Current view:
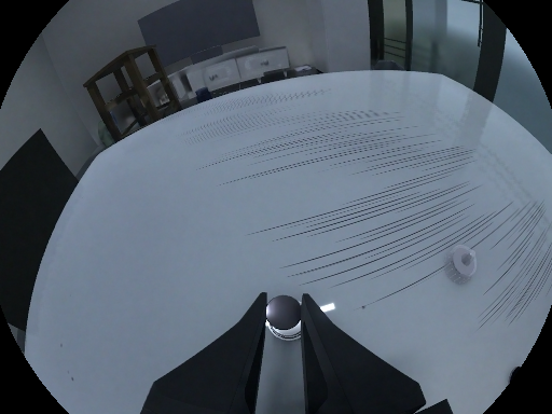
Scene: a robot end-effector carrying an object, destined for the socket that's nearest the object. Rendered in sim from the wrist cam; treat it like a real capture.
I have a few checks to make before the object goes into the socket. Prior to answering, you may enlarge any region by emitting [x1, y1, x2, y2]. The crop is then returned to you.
[230, 260, 340, 370]
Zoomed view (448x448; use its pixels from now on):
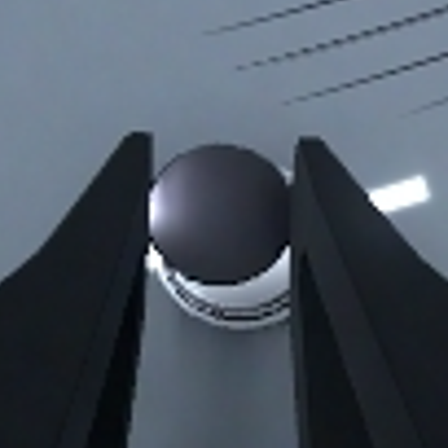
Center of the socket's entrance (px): (237, 238)
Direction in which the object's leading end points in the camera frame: [0.00, 0.64, 0.77]
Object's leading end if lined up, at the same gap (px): (218, 217)
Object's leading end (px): (220, 216)
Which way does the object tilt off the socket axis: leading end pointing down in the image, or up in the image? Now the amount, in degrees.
Hard to tell from this view: probably between 22 degrees up and 25 degrees down. I'd look again from closer, or from another side.
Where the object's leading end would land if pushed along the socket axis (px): (239, 237)
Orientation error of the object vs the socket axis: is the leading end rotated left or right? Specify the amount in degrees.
Hard to tell from this view: somewhere between 42 degrees left and 5 degrees right. I'd look again from closer, or from another side.
